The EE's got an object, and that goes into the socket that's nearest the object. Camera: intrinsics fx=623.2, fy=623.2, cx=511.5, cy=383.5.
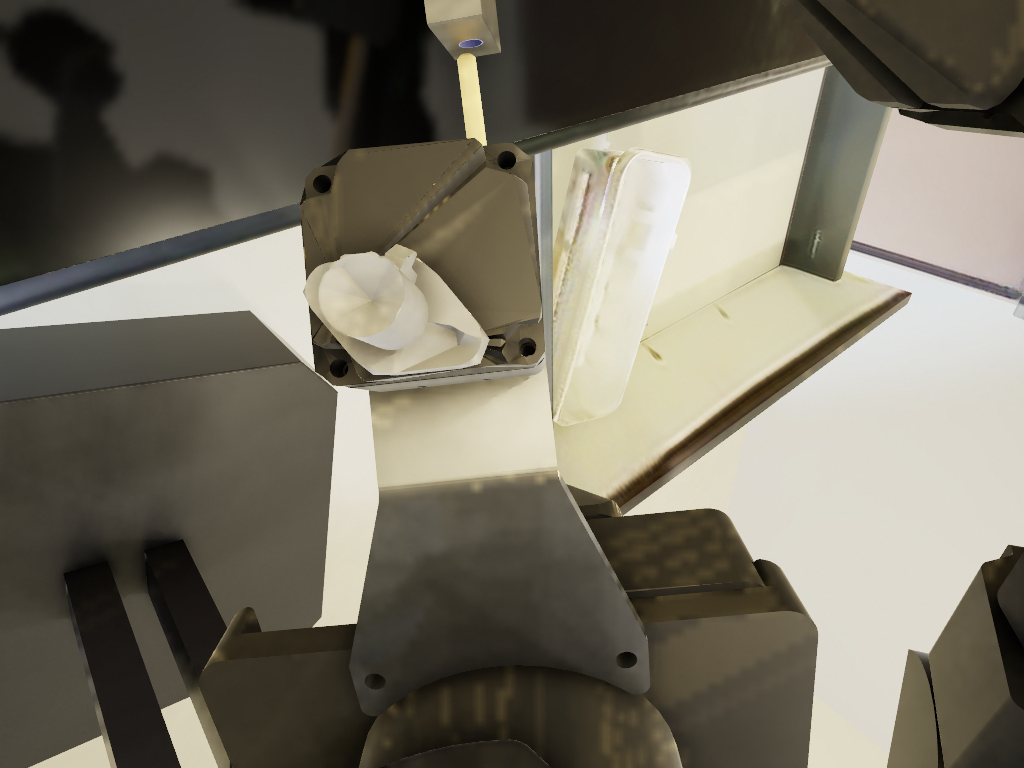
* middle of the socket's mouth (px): [470, 43]
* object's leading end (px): [465, 55]
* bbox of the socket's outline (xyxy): [460, 39, 481, 47]
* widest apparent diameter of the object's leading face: 19 px
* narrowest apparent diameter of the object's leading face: 6 px
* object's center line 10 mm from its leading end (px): [470, 91]
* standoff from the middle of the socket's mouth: 2 mm
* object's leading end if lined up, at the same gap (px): [471, 50]
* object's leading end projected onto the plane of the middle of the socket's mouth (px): [465, 48]
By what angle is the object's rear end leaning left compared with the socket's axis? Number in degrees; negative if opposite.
0
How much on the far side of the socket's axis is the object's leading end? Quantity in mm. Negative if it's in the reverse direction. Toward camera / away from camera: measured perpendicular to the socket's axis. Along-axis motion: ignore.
3
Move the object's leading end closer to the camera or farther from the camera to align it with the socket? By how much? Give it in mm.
3 mm closer
